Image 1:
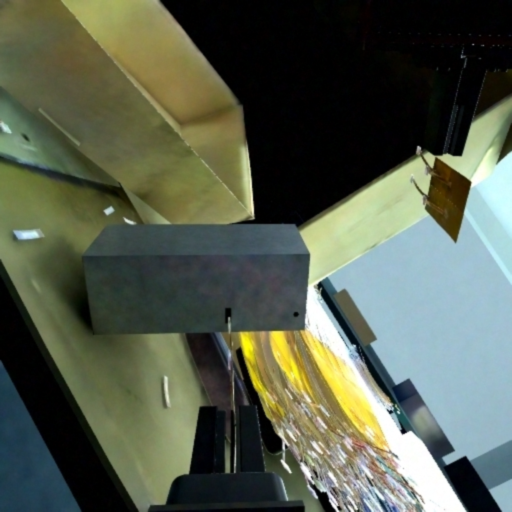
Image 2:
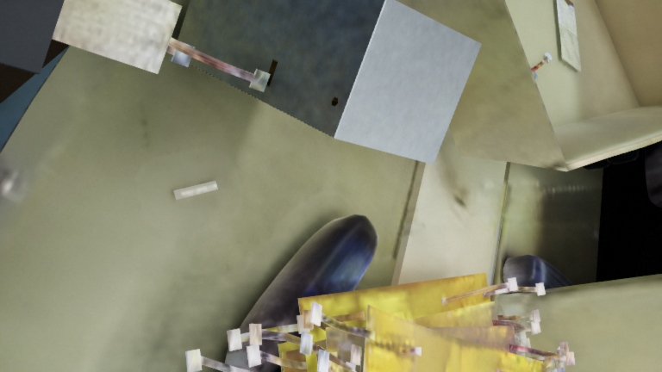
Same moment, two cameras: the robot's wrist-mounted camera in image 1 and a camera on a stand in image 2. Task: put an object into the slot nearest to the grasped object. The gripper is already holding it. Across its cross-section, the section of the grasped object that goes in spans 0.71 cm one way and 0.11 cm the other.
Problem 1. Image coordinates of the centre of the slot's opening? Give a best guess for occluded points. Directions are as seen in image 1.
x=228, y=315

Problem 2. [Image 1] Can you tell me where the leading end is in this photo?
x=229, y=322

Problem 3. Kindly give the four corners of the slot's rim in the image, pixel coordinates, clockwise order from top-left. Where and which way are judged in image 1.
x=225, y=308, x=231, y=308, x=231, y=322, x=225, y=322

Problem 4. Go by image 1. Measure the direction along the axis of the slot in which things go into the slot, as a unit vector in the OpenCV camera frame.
[-0.07, -0.38, 0.92]

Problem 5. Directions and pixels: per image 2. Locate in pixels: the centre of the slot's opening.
x=271, y=73

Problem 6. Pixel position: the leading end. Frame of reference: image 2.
x=266, y=83

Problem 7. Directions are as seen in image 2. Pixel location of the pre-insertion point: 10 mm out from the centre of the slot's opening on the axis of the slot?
x=249, y=66

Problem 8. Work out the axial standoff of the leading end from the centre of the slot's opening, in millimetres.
0.9

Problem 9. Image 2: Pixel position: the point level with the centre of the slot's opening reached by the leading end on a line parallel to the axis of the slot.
x=268, y=83

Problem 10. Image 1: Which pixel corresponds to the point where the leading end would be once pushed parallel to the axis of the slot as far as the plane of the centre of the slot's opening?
x=229, y=321

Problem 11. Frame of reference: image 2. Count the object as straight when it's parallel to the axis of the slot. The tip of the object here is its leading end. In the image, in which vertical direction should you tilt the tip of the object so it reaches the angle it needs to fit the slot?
Up

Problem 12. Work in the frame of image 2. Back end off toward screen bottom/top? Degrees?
Toward screen top, 3°

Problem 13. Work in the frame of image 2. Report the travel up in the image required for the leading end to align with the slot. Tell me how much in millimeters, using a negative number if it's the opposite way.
3.9

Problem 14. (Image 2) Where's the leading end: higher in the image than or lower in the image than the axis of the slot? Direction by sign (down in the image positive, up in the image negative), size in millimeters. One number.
3.9

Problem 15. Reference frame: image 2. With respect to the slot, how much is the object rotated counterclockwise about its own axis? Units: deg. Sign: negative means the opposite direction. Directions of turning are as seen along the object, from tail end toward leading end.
0

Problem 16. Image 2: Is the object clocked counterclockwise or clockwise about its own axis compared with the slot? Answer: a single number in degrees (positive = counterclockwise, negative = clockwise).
0
